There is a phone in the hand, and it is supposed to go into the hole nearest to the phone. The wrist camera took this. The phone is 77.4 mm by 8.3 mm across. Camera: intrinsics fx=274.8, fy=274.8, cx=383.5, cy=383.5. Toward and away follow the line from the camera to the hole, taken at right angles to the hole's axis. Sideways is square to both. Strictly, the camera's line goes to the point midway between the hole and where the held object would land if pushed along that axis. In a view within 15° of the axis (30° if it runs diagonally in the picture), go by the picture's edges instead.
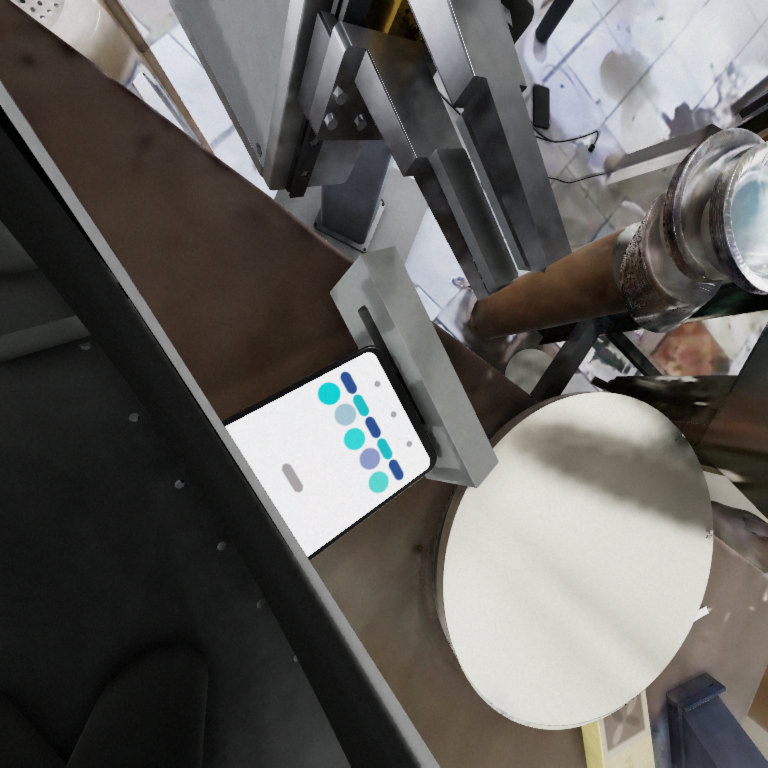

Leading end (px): [409, 402]
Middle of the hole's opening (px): [393, 370]
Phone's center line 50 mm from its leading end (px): [329, 452]
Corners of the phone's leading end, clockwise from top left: [378, 348], [382, 346], [440, 456], [432, 453]
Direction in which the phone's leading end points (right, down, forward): [0.82, -0.48, 0.30]
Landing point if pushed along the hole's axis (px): [413, 399]
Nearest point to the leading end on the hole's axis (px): [388, 373]
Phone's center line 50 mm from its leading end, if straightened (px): [336, 454]
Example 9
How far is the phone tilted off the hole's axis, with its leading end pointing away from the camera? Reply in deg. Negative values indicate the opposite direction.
-15
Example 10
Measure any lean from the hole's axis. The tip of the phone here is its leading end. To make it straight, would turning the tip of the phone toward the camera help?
No
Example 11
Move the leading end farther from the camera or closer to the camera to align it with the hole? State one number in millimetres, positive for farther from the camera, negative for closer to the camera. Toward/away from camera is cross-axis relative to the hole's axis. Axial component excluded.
0.9
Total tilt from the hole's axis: 15 degrees
